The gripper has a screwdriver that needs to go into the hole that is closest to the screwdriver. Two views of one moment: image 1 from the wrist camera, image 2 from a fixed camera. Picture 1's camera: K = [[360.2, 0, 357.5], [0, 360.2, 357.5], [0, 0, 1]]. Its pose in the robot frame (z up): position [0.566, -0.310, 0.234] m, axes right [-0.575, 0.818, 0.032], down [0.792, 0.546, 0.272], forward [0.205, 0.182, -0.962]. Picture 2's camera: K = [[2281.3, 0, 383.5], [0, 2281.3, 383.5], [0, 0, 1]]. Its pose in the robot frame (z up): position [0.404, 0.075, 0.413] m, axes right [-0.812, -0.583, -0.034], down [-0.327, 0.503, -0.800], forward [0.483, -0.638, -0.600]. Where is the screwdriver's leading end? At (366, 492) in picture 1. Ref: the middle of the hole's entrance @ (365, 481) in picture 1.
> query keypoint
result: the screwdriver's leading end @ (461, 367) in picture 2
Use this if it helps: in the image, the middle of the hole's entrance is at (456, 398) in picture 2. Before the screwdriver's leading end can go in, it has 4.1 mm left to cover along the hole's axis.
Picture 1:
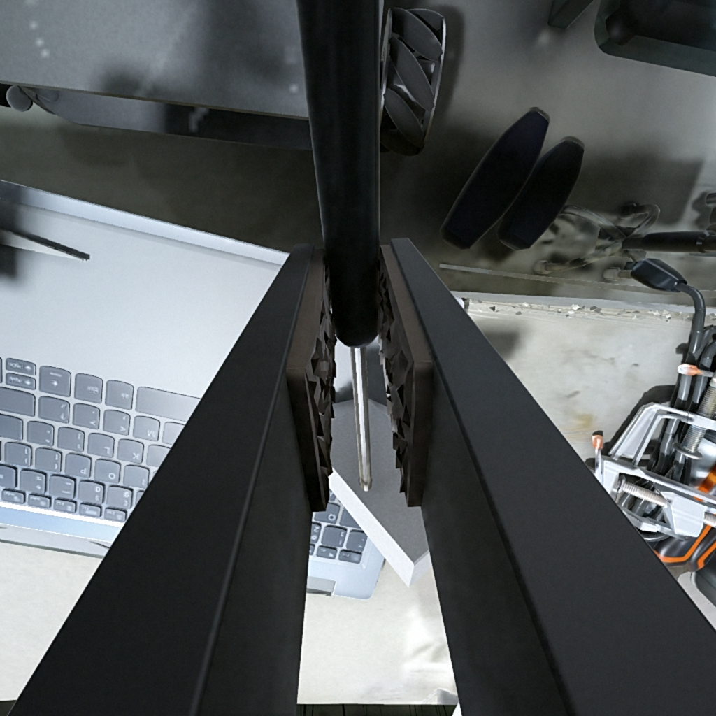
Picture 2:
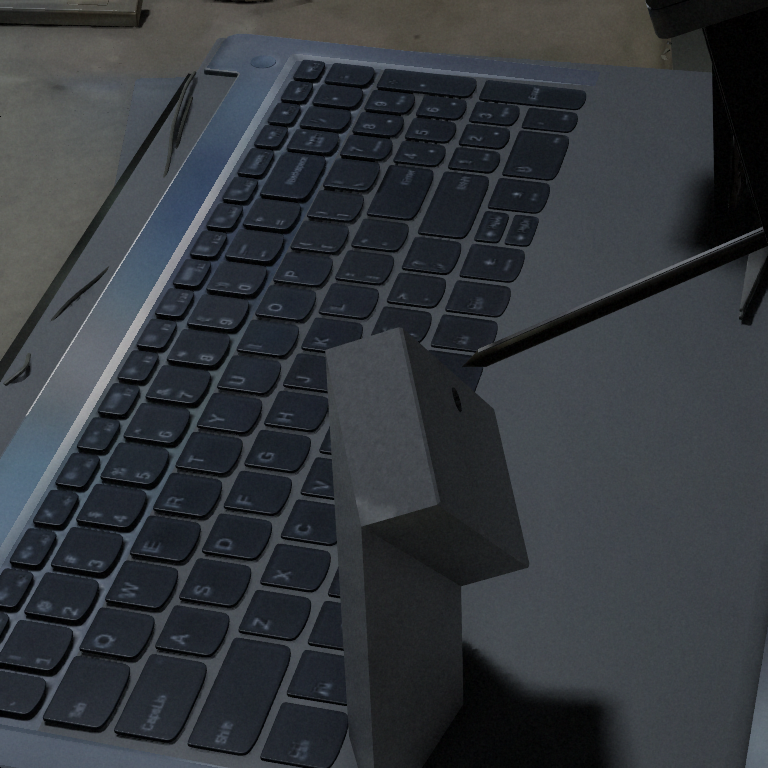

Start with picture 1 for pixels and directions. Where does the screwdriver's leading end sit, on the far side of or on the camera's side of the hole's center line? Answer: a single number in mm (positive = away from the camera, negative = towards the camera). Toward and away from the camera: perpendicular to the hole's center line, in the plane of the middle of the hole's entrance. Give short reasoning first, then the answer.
Picture 1: leading end at (366, 492), hole at (365, 481)
Picture 2: leading end at (461, 367), hole at (456, 398)
Let g be the gap along the axis, d the offset away from picture 1's camera, and s the offset to the right in picture 1
s ≈ 0.9 mm
In picture 1 it looks -3.9 mm out along the axis: 0.58 g + 0.81 d = -3.9
In picture 2 it looks 3.0 mm out along the axis: 0.98 g + 0.11 d - 0.19 s = 3.0
Solving: g = 4.1 mm, d = -7.8 mm
Answer: -7.8

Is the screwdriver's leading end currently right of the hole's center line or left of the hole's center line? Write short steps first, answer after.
Leading end at (366, 492), hole at (365, 481)
Gap along the axis ≈ 4.1 mm
Pushed straight in, it lands at (366, 498)
Its miss has a component of 2.2 px right
Scale that way ≈ 2.54 px/mm
Offset = 2.2 / 2.54 = 0.9 mm
Answer: Right

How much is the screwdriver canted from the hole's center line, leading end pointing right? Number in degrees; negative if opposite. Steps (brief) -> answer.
Leading end at (366, 492)
50 mm back along its center line: (361, 401)
If it were straight, that would be at (373, 392)
The difference has a component of 11.6 px left
At about 3.41 px/mm, that's 11.6 / 3.41 = 3.4 mm
Its rear end leans asin(3.4 / 50) = 4° that way, so its leading end points right
Answer: +4

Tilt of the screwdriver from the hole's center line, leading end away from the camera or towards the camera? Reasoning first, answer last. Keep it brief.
If it were straight, the screwdriver would be seen about 34° from end-on
It's seen about 29° from end-on
Its rear end leans 34 - 29 = 5° towards the camera, so its leading end points away from the camera
Answer: Away
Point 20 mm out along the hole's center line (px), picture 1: (367, 447)
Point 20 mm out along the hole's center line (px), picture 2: (542, 373)
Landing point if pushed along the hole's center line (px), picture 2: (443, 372)
